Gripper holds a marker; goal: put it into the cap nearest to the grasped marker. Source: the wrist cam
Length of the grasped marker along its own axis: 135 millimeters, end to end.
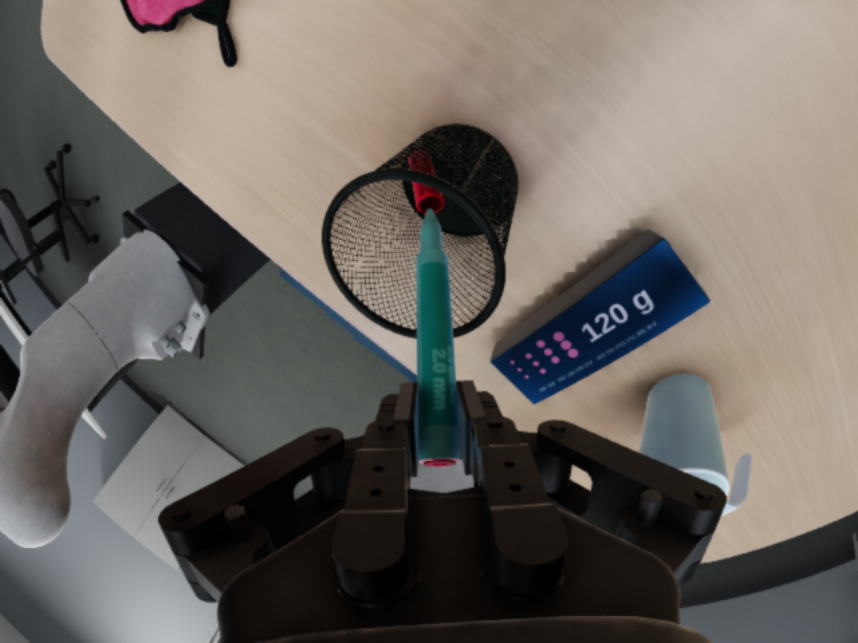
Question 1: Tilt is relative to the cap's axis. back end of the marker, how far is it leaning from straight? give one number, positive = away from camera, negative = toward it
-5.0°

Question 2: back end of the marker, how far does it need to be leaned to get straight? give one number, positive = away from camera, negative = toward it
+5.0°
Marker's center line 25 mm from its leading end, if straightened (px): [438, 244]

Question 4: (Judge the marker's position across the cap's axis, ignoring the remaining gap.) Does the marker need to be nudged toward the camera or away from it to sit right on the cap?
Away from it
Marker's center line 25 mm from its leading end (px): [431, 243]
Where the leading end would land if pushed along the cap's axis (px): [427, 200]
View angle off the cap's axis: 47.1°
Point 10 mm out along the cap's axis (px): [433, 217]
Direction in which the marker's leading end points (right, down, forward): [-0.03, -0.86, 0.50]
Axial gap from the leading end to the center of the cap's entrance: 8 mm
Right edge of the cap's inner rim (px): [442, 202]
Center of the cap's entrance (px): [430, 204]
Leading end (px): [429, 210]
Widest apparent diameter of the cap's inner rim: 24 px
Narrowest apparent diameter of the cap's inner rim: 16 px

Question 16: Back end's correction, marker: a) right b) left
a

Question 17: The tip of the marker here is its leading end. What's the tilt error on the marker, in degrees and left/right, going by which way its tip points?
7.6° right
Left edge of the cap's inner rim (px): [418, 207]
